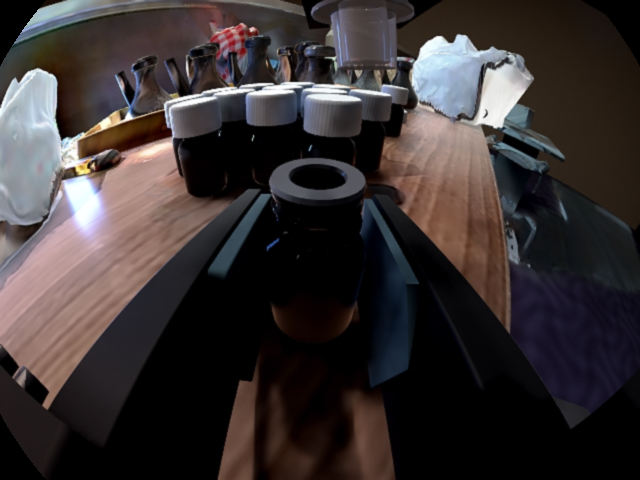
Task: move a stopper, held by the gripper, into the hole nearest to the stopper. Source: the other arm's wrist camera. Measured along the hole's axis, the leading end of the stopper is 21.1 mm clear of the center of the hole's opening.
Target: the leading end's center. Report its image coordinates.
(367, 68)

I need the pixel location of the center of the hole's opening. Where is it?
(318, 175)

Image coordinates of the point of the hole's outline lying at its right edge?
(346, 178)

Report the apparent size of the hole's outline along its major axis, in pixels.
56 px

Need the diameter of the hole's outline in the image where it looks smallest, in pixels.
24 px

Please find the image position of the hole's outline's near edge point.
(315, 188)

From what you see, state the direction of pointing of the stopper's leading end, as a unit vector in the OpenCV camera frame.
[0.08, 0.83, 0.56]

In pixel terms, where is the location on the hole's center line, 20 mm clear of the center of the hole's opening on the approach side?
(323, 71)

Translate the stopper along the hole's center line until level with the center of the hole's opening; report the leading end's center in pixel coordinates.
(355, 176)

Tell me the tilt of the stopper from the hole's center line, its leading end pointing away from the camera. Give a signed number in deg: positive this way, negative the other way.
-6

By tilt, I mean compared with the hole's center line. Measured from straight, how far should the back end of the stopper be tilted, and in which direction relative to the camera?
6°, toward the camera

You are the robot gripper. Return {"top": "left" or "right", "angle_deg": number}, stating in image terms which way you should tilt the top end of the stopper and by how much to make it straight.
{"top": "right", "angle_deg": 8}

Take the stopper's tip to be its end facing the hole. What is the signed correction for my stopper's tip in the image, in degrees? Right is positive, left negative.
-8°

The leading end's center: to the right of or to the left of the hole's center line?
Right

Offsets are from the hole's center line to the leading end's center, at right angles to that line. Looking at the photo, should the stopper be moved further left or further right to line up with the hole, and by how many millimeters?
Further left, 7.2 mm

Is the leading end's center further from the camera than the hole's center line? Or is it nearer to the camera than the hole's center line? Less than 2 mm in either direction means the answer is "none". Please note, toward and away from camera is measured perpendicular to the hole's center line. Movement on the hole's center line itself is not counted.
none

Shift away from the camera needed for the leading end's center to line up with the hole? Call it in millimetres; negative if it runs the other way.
-1.2
